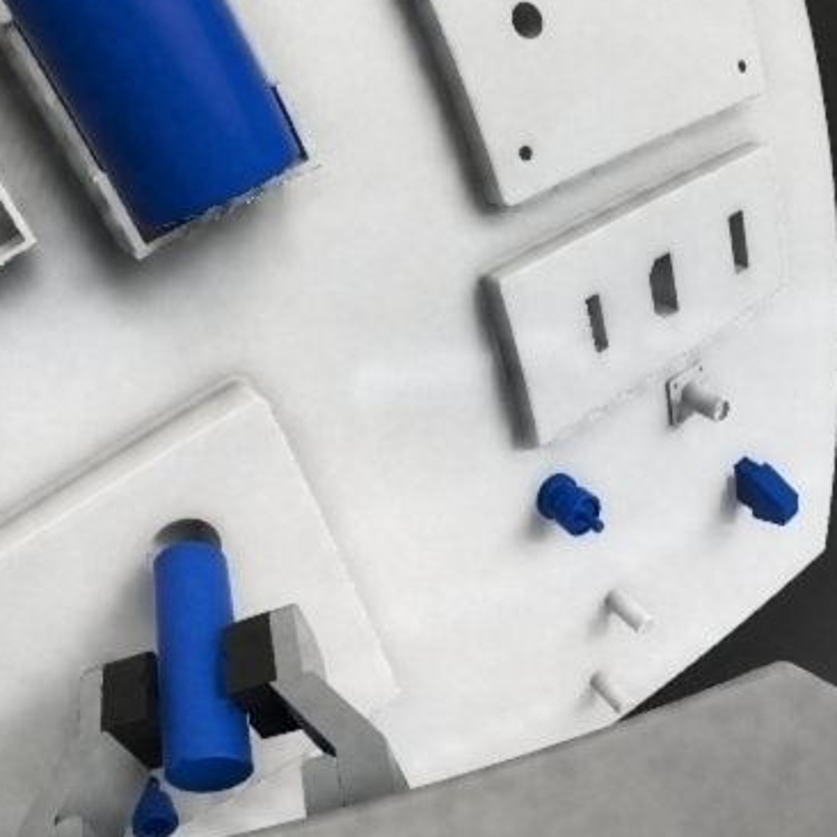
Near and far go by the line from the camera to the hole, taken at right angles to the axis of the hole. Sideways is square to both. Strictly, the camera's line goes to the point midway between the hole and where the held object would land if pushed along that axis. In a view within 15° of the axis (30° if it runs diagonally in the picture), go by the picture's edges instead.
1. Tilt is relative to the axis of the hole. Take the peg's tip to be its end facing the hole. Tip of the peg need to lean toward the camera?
No

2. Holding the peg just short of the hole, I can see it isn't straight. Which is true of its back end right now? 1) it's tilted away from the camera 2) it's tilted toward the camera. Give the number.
1

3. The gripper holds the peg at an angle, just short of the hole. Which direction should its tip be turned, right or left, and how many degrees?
Left, 17 degrees
